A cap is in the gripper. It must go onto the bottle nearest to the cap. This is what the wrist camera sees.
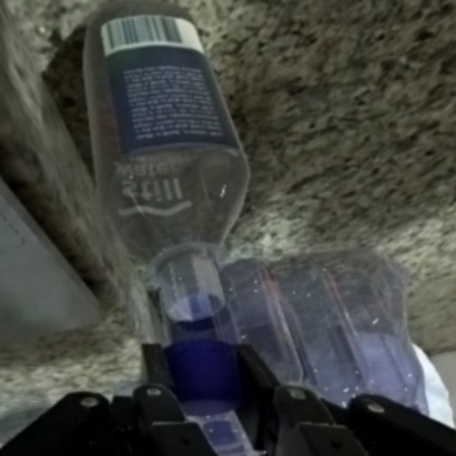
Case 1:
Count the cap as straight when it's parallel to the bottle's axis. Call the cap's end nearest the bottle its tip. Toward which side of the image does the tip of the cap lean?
Right
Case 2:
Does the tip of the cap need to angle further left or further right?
Further left
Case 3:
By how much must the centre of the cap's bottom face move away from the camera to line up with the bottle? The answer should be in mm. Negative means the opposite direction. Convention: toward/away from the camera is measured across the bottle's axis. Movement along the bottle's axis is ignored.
-5
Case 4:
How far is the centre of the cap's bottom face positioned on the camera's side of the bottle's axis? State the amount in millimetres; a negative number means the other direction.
-5
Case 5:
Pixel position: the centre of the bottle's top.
(195, 307)
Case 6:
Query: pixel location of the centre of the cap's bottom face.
(196, 354)
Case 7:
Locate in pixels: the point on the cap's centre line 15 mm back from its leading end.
(200, 393)
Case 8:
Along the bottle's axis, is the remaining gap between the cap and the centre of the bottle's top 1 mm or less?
No
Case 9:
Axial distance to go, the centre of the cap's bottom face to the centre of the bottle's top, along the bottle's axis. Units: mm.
17 mm
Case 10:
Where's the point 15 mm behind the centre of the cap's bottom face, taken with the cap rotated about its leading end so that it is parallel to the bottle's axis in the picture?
(205, 392)
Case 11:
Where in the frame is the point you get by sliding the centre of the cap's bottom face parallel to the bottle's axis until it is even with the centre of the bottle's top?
(188, 315)
